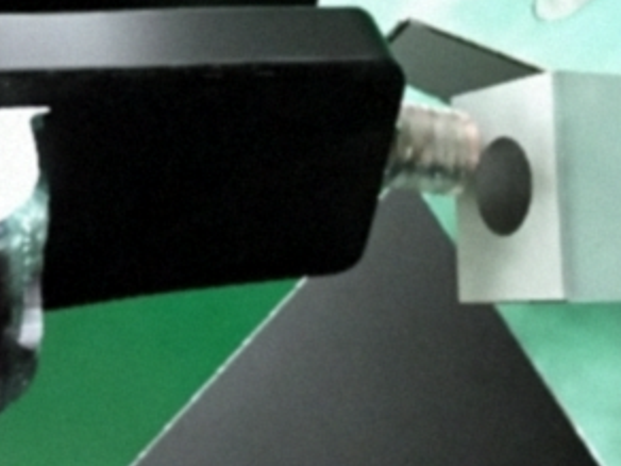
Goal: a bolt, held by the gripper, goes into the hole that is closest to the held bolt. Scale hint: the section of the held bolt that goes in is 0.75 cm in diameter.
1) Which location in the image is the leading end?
(451, 153)
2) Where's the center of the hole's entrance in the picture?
(503, 186)
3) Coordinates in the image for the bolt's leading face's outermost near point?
(479, 154)
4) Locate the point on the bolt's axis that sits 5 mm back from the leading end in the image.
(406, 145)
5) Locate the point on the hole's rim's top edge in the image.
(504, 136)
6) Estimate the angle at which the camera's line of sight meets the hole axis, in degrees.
55°
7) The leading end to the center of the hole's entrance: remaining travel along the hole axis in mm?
0.8 mm
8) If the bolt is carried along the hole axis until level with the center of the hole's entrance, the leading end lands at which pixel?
(459, 153)
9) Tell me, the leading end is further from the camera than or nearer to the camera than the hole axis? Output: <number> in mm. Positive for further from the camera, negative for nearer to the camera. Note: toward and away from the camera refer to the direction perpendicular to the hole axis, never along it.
6.9
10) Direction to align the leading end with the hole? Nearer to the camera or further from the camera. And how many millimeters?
nearer, 6.9 mm
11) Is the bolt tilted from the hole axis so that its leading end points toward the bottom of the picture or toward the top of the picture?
down
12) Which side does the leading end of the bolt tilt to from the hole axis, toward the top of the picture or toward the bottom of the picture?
down
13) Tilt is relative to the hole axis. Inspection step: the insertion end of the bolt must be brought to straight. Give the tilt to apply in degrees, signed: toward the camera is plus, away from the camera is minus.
6°
